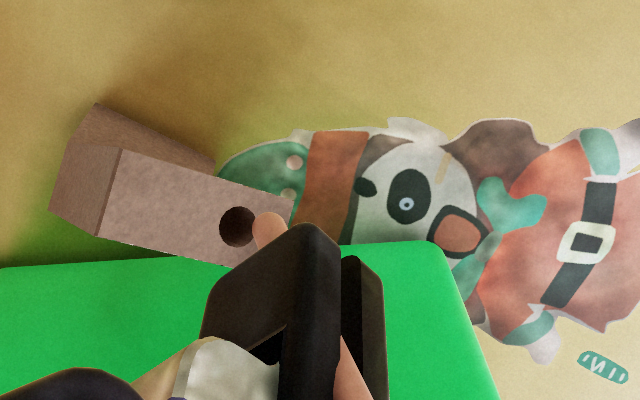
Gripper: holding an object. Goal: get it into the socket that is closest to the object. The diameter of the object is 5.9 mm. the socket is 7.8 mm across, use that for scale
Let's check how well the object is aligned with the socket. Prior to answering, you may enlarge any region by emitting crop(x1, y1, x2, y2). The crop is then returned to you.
crop(190, 150, 330, 290)
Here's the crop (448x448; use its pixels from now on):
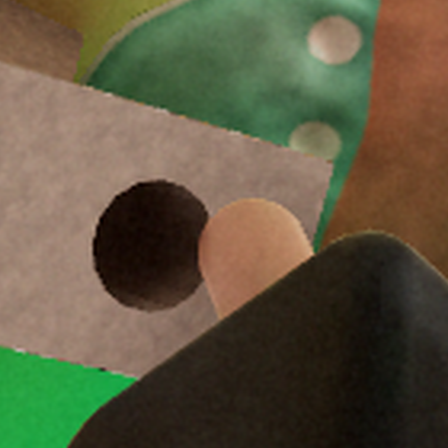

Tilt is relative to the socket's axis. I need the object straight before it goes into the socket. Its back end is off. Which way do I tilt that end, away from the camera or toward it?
Away from the camera.

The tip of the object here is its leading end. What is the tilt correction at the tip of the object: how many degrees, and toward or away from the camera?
10.1° toward the camera

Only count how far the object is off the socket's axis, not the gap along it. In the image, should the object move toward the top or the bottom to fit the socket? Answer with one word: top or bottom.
bottom

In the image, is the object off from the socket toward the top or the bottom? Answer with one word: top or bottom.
top

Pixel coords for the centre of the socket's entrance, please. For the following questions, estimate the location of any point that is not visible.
(154, 246)

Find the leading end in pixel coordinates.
(245, 236)

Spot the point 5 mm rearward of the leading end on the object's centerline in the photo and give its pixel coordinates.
(262, 274)

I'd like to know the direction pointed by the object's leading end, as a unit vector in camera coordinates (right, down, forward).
[-0.25, -0.37, 0.89]

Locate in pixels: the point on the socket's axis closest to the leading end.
(236, 270)

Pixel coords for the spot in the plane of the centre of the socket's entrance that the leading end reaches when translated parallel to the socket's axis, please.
(163, 214)

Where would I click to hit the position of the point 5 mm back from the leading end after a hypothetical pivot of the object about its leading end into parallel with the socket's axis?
(287, 247)
